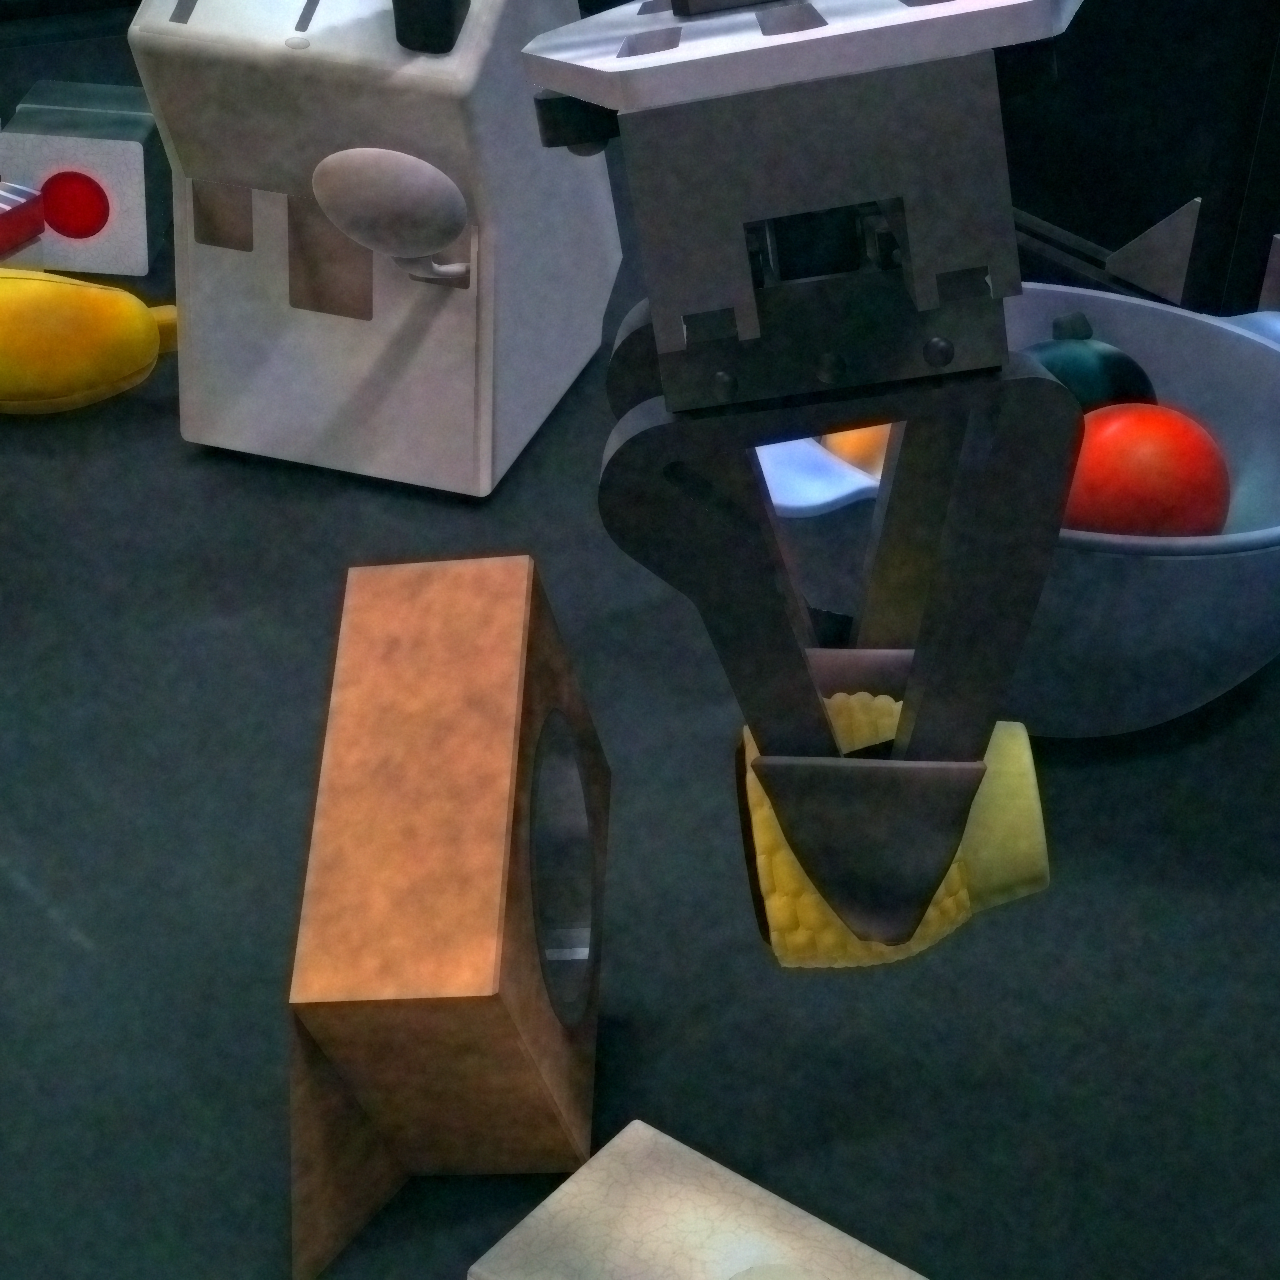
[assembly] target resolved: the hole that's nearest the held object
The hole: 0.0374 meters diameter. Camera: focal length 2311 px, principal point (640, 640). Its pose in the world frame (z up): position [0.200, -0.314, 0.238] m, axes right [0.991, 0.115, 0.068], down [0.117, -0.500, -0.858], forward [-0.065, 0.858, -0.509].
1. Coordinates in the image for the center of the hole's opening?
(565, 867)
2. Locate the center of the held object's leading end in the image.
(750, 843)
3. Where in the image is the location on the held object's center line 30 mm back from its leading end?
(971, 813)
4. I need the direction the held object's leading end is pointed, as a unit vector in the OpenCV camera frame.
[-0.98, 0.15, 0.11]
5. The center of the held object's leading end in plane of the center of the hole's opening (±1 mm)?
no
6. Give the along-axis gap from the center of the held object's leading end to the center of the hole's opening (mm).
27.1 mm
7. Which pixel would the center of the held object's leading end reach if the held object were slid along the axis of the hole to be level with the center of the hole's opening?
(556, 852)
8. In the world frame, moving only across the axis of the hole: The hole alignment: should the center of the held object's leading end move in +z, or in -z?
-z
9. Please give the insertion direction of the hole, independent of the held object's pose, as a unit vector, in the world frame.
[-0.98, 0.00, -0.21]
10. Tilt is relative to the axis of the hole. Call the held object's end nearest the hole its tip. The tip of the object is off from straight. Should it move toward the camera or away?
away
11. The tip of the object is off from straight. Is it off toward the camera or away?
toward
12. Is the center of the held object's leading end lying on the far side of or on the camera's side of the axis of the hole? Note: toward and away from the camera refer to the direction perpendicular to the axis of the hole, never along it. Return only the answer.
camera's side
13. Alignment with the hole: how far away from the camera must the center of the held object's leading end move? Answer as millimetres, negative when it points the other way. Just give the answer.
5.6
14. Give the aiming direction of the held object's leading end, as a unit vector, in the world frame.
[-0.96, -0.09, -0.25]
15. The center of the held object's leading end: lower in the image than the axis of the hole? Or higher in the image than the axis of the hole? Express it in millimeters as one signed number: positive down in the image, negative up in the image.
-2.1
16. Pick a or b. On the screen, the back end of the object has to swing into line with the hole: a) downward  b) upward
a
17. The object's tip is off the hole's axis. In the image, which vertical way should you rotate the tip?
Up
